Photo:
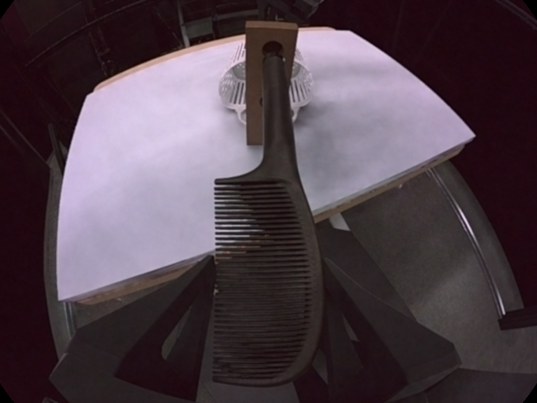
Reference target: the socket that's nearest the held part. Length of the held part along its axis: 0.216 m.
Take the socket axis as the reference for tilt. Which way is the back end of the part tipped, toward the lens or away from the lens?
Away from the lens
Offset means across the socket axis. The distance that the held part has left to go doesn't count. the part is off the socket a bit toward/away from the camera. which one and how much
toward, 2 mm
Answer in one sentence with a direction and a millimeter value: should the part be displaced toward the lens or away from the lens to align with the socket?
It should be displaced 2 mm away from the lens.
